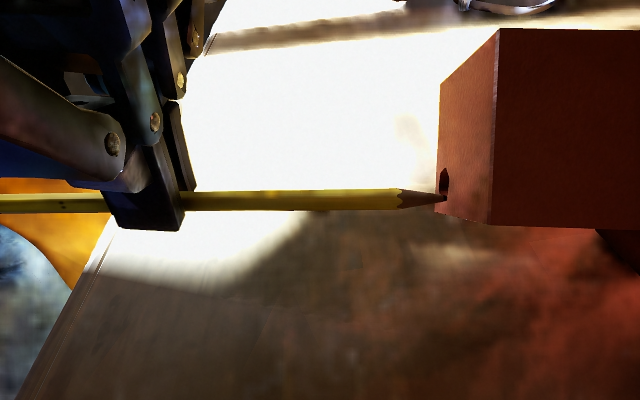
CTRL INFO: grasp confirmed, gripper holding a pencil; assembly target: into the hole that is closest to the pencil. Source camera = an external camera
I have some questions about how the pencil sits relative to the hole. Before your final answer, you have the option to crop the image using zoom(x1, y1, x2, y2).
zoom(340, 110, 500, 270)
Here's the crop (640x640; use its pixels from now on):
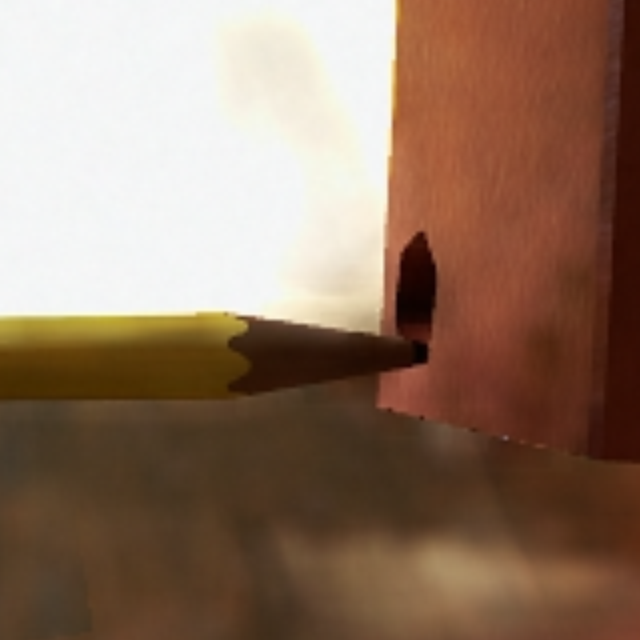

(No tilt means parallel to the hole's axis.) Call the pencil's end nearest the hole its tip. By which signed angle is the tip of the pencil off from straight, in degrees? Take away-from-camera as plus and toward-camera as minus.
-3°

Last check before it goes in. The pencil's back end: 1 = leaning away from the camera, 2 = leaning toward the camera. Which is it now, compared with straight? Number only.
1

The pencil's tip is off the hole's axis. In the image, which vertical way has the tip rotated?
Up

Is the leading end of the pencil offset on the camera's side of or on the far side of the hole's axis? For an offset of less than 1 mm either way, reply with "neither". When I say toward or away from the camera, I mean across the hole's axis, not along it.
camera's side

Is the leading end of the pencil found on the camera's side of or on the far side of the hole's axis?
camera's side

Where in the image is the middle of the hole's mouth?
(414, 297)

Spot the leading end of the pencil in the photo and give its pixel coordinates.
(430, 353)

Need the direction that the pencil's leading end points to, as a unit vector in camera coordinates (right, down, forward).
[1.00, -0.01, -0.09]

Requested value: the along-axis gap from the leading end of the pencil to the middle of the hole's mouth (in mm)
1

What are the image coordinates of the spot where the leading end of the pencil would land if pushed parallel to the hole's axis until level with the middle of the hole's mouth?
(444, 353)

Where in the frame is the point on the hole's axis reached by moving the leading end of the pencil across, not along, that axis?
(401, 296)
